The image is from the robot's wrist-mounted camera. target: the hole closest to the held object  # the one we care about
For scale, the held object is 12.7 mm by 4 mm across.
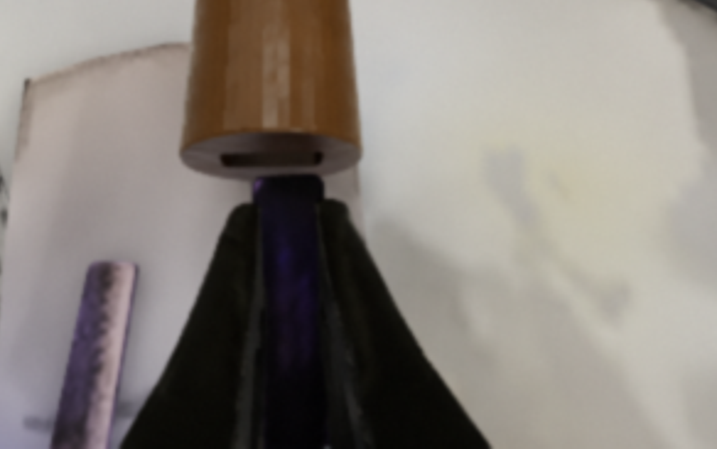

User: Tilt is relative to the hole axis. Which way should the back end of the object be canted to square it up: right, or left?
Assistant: It should be canted left.

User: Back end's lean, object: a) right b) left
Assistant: a

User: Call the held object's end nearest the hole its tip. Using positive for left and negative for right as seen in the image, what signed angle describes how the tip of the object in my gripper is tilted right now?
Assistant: 1.5°

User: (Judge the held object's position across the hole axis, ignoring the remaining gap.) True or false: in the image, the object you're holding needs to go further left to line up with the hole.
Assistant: True

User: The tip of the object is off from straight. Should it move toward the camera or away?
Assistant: away

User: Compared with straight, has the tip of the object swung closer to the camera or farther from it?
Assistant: closer

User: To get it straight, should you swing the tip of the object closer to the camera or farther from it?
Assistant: farther

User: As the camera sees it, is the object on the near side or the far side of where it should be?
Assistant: the far side
